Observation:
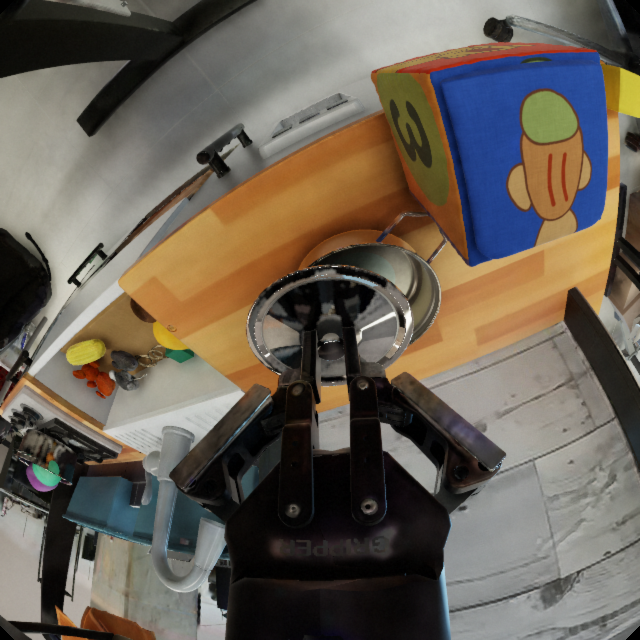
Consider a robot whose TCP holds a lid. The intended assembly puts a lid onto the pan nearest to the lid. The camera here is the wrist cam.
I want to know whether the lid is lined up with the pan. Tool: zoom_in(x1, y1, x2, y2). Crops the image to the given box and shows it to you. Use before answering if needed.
zoom_in(130, 50, 500, 420)
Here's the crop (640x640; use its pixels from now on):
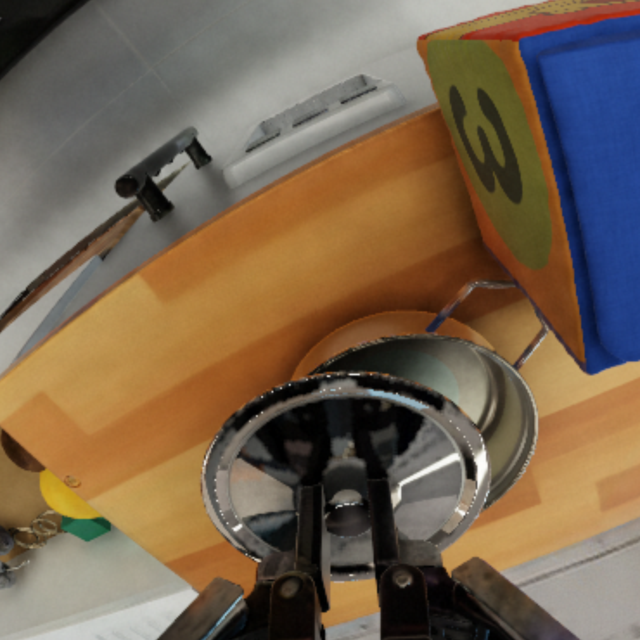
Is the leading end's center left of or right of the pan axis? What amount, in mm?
Left, 22.9 mm
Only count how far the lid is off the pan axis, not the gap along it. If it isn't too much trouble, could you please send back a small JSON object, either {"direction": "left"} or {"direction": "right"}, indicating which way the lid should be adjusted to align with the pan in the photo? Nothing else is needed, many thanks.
{"direction": "right"}
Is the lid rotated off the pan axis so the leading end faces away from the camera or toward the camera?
Away
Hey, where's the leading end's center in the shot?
(347, 491)
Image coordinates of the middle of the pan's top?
(407, 454)
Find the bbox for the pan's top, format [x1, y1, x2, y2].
[269, 333, 539, 538]
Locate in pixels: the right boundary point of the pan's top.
(539, 434)
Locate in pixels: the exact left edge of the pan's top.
(272, 474)
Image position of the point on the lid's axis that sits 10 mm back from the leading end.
(348, 513)
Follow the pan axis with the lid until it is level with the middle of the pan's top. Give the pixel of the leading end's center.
(344, 461)
